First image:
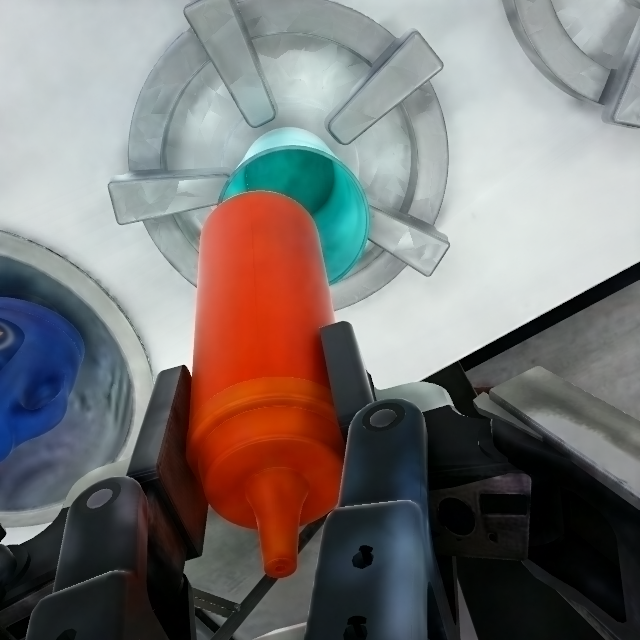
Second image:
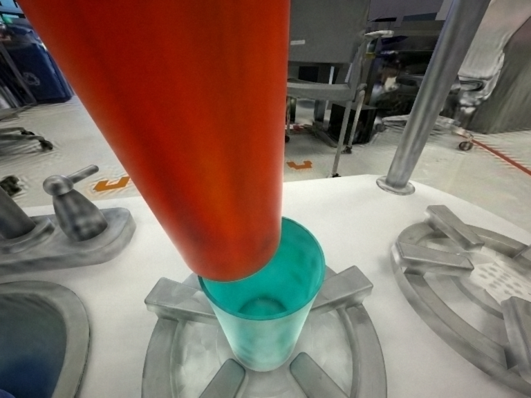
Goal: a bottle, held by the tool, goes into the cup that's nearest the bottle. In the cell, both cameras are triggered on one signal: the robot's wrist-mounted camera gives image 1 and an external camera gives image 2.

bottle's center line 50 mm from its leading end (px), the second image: (192, 90)
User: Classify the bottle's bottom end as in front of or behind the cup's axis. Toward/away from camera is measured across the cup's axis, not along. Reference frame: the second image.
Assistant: behind
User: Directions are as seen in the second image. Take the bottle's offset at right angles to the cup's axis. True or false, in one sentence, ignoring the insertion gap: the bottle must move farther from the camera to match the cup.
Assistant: False, it must not move farther from the camera.
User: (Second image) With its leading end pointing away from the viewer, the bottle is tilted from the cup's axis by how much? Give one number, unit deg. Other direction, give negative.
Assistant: 12
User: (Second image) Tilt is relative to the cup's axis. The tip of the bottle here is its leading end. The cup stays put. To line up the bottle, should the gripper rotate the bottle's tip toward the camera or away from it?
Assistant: Rotate the tip 12° toward the camera.
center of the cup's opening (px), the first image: (293, 223)
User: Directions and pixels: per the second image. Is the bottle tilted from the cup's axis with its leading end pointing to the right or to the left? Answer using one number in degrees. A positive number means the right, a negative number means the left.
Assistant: 3
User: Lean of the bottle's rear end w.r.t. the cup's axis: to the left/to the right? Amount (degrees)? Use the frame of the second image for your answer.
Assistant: left, 3 degrees
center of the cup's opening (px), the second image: (261, 253)
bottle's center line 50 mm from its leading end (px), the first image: (268, 347)
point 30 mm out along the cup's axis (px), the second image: (260, 189)
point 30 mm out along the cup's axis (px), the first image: (296, 255)
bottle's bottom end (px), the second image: (231, 234)
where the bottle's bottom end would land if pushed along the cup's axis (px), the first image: (260, 233)
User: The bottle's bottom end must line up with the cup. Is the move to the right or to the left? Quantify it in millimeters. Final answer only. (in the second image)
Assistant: right, 11 mm
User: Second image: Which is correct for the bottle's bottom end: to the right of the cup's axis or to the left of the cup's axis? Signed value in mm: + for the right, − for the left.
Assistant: -11
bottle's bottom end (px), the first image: (259, 242)
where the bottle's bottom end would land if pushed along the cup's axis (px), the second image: (234, 251)
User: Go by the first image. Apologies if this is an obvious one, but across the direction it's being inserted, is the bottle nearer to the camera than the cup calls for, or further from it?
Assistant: further
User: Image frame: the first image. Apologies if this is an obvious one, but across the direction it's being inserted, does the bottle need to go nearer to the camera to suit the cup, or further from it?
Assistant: nearer
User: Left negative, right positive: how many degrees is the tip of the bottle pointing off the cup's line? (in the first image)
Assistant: -3°
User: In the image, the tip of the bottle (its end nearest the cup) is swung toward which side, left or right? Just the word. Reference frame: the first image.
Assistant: left
